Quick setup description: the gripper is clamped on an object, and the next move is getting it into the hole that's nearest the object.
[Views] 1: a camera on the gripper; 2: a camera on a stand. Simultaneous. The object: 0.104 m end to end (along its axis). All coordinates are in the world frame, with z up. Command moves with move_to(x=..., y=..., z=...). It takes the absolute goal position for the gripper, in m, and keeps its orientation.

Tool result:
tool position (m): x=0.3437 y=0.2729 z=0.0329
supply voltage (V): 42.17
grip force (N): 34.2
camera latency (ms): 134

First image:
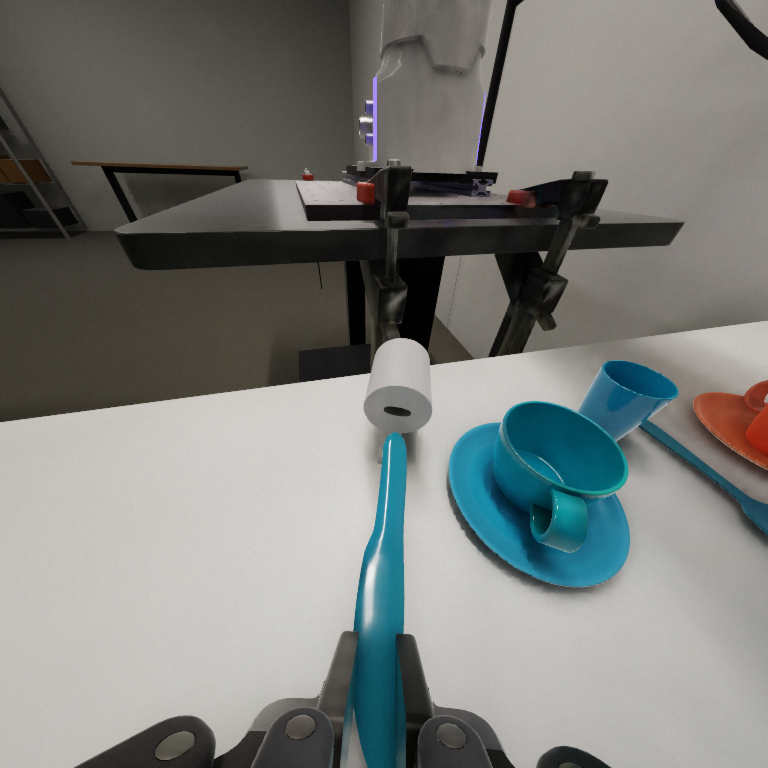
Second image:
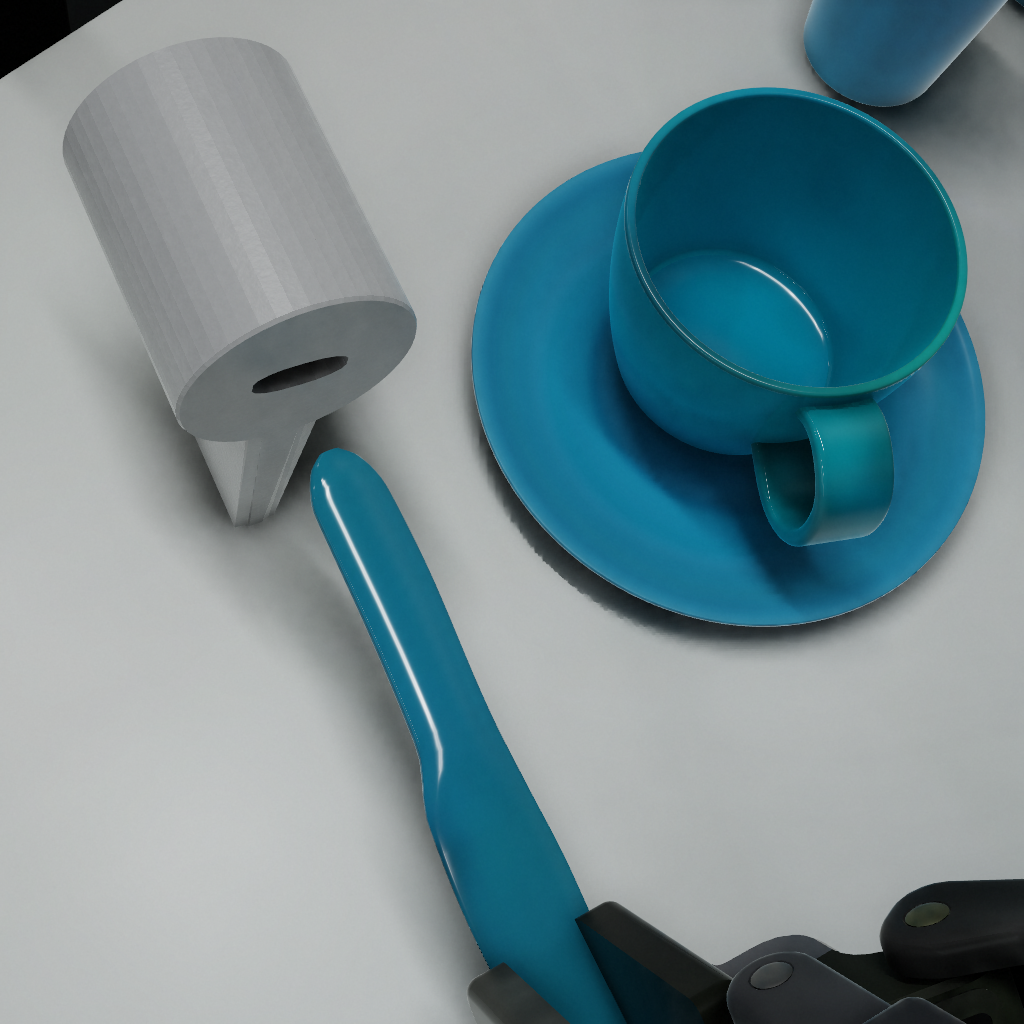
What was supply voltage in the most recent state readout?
42.17 V
